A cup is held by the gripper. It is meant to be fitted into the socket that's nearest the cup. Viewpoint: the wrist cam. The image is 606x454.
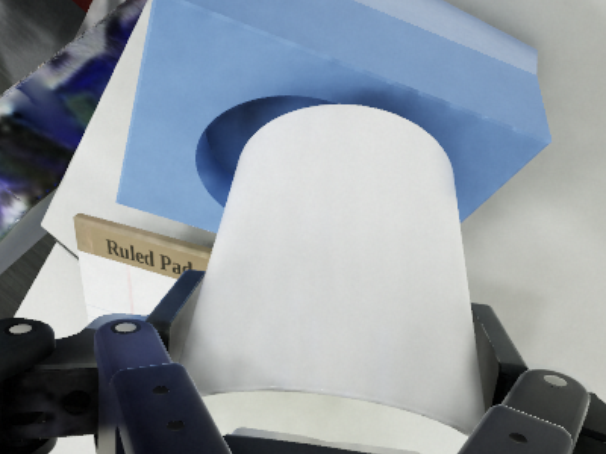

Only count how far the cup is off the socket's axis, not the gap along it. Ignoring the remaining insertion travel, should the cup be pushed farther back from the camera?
Yes.

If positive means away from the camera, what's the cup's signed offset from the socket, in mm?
-10.2 mm

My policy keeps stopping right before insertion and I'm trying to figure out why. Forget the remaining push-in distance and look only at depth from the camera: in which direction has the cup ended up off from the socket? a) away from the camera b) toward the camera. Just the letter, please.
b

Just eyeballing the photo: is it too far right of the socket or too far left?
It's too far right.
